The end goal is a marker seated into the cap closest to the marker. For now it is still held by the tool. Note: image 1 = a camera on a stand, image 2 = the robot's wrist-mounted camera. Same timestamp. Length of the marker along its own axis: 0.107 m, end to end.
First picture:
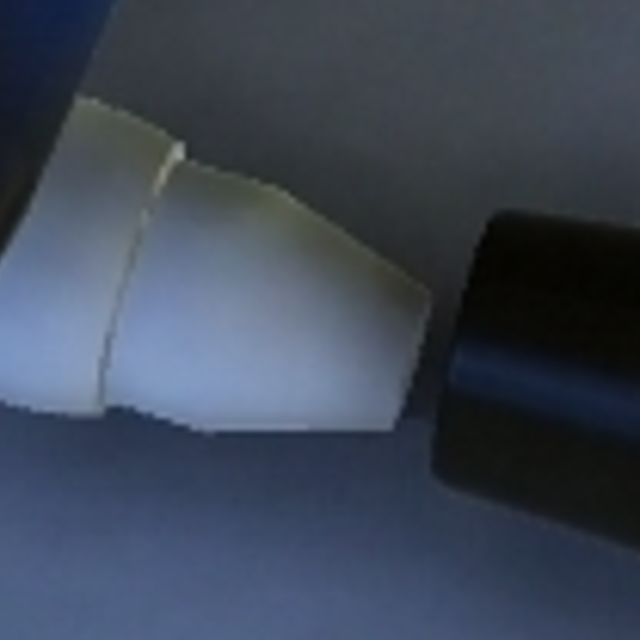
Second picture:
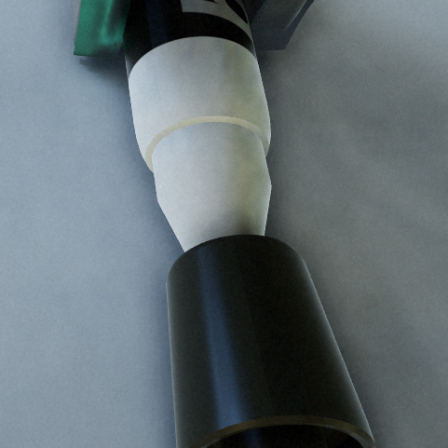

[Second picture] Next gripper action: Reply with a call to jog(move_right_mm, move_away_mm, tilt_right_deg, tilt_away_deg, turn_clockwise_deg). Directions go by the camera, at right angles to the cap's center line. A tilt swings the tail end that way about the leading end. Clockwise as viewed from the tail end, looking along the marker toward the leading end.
jog(0.7, -2.3, -2, 4, 0)
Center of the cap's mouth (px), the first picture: (467, 345)
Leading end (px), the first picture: (412, 360)
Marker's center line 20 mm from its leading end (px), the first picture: (75, 259)
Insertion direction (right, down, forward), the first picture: [0.96, 0.21, -0.20]
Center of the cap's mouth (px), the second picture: (234, 274)
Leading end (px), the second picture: (226, 263)
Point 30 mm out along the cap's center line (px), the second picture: (192, 86)
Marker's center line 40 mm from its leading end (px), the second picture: (182, 17)
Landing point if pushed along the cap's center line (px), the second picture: (231, 285)
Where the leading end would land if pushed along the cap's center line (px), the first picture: (465, 372)
